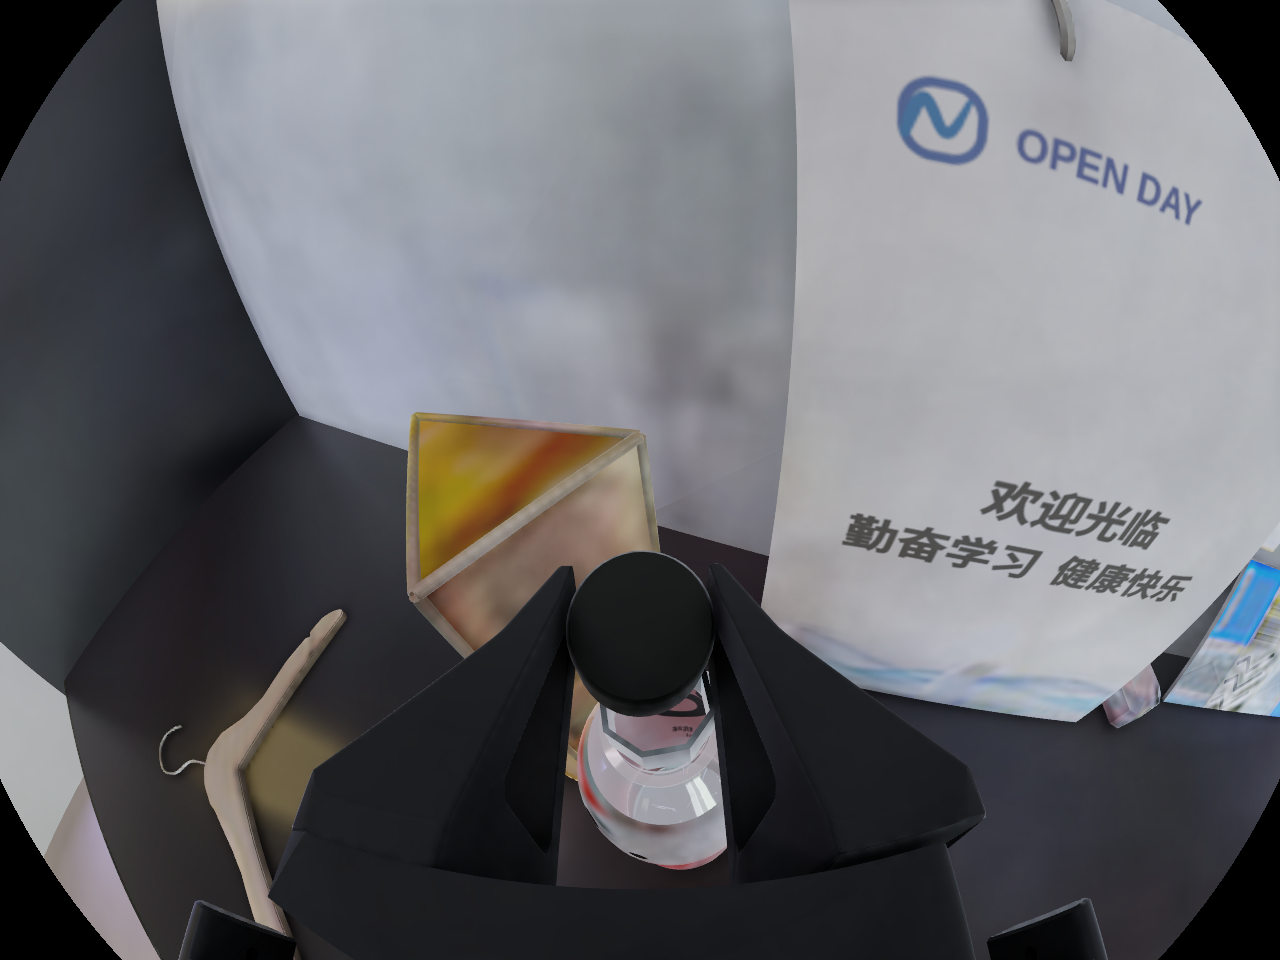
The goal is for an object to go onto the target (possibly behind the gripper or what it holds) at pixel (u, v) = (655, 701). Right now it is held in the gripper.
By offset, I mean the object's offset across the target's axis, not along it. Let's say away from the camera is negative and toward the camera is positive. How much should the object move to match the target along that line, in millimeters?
+11.3 mm

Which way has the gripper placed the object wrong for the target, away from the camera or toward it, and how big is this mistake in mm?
Away from the camera, 11.3 mm.

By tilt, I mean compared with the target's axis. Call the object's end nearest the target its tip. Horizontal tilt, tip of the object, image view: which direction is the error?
Left

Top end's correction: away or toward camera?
away
